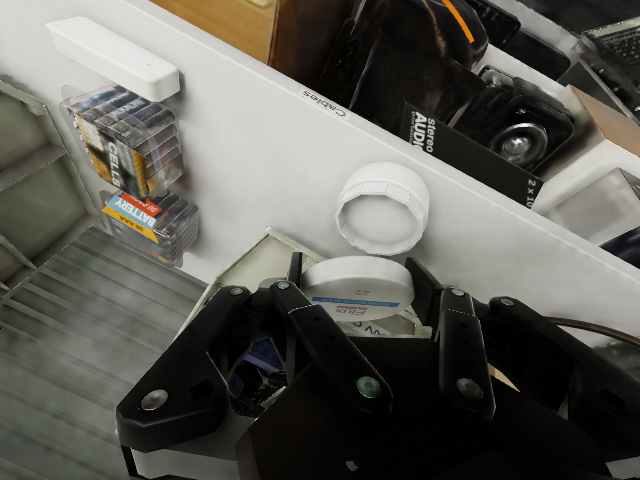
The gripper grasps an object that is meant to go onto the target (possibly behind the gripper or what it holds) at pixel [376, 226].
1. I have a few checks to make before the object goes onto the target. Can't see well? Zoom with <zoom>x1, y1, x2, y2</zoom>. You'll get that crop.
<zoom>250, 150, 480, 380</zoom>
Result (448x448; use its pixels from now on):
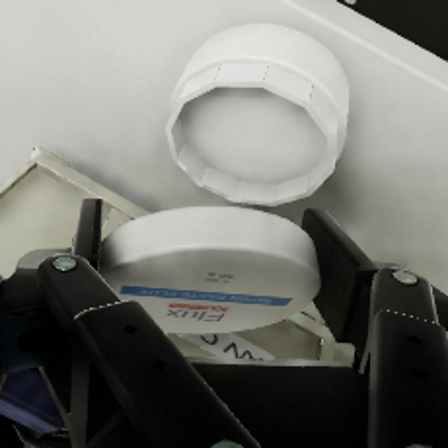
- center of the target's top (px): (246, 149)
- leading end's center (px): (202, 258)
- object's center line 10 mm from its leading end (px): (204, 290)
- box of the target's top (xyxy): [166, 81, 335, 205]
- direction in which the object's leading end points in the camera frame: [0.01, -0.82, 0.57]
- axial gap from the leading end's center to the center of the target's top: 43.1 mm
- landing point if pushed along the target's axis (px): (234, 159)
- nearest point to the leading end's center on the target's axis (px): (215, 251)
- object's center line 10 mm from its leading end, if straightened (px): (193, 287)
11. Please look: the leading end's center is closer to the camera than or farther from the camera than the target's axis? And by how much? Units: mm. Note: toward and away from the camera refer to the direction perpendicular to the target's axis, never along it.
farther, 6.1 mm
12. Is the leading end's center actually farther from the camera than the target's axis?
yes
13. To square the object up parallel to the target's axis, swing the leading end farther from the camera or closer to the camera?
farther
